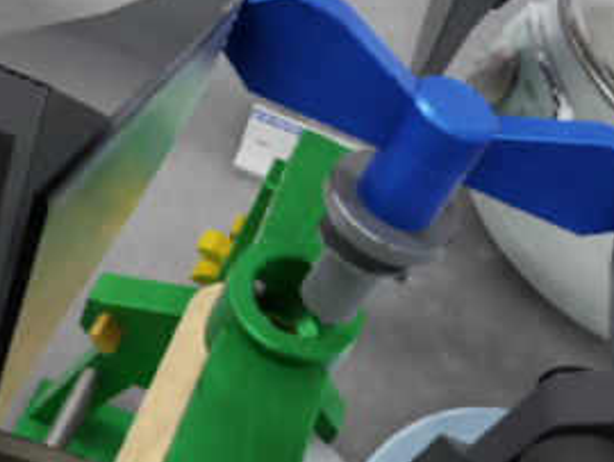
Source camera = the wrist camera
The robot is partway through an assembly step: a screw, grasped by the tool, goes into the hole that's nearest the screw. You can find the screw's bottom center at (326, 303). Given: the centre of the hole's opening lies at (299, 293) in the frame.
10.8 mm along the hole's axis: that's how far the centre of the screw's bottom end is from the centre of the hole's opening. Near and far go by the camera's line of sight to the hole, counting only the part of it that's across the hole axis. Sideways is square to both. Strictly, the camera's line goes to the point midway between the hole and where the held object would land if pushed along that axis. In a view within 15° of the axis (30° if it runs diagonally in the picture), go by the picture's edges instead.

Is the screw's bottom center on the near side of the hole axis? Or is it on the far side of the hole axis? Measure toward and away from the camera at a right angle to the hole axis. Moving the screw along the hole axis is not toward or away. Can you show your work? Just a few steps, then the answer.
Bottom at (326, 303), hole at (299, 293)
Gap along the axis ≈ 10.8 mm
Pushed straight in, it lands at (307, 332)
Its miss has a component of 28.1 px to the near side
Scale that way ≈ 3.84 px/mm
Offset = 28.1 / 3.84 = 7.3 mm
Answer: Near side

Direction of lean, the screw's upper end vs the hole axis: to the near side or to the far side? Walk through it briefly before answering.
Bottom at (326, 303)
50 mm back along its center line: (451, 114)
If it were straight, that would be at (446, 125)
The difference has a component of 12.0 px to the far side
At about 3.66 px/mm, that's 12.0 / 3.66 = 3.3 mm
Its upper end leans asin(3.3 / 50) = 4° that way, so its bottom points to the near side
Answer: Far side
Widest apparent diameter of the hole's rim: 96 px
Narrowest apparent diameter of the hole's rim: 74 px
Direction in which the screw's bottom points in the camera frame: [-0.42, 0.67, 0.61]
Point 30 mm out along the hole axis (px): (355, 203)
